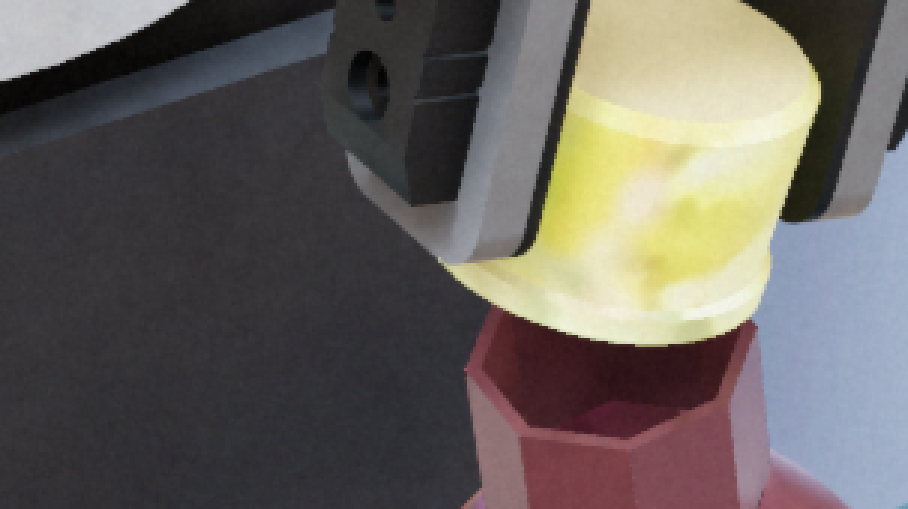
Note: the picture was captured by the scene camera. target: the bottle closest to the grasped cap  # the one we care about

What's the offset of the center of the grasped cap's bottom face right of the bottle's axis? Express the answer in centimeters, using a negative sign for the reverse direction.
-0.09

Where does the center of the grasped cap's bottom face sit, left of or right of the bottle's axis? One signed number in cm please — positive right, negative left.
-0.09

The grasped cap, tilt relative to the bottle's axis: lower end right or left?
left

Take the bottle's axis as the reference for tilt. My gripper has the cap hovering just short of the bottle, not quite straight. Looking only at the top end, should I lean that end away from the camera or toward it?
Toward the camera.

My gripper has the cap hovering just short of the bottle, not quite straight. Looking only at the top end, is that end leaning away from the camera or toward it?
Away from the camera.

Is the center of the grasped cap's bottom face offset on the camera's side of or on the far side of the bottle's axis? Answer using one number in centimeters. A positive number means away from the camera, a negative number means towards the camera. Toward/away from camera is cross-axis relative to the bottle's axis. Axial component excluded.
-0.01
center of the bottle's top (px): (610, 347)
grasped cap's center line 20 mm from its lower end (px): (645, 68)
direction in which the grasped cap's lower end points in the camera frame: [-0.26, 0.84, 0.48]
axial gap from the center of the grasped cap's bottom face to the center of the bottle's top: 1.25 cm
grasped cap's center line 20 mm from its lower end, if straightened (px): (571, 91)
